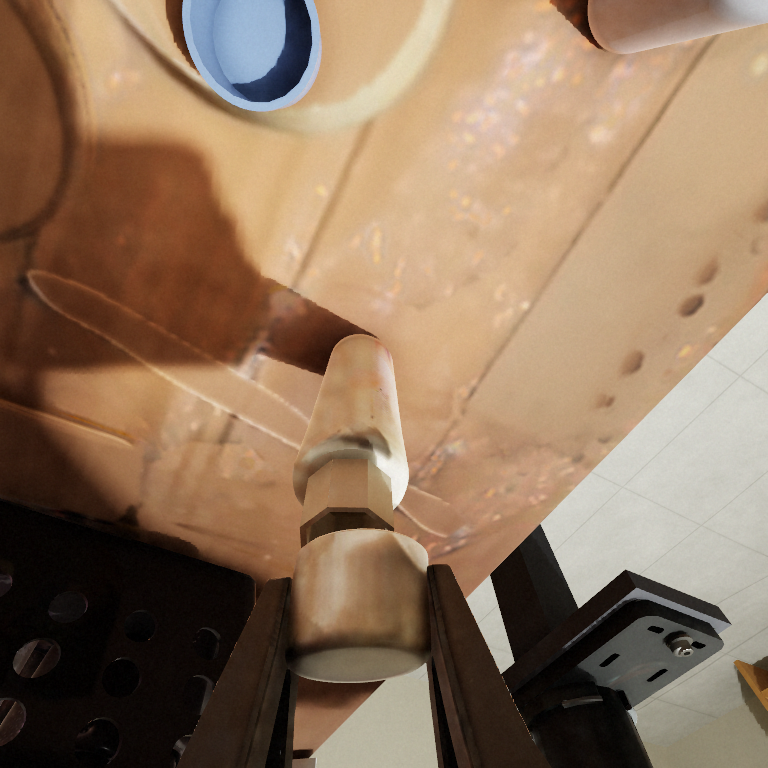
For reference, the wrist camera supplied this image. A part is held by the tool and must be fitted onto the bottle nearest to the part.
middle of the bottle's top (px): (346, 541)
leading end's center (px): (362, 556)
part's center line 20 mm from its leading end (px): (359, 666)
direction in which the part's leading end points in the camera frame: [-0.01, -0.71, 0.71]
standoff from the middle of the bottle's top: 6.3 mm
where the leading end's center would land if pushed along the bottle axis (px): (362, 533)
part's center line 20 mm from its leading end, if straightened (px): (360, 652)
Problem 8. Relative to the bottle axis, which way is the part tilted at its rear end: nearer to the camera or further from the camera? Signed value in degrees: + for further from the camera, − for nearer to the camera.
16
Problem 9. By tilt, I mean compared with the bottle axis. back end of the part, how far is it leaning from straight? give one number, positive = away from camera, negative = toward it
+16°
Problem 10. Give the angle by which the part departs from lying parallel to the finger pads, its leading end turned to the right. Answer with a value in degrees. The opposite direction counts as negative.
3
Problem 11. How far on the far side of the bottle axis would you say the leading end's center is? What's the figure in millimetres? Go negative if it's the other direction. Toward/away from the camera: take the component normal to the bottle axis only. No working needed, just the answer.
-2.7
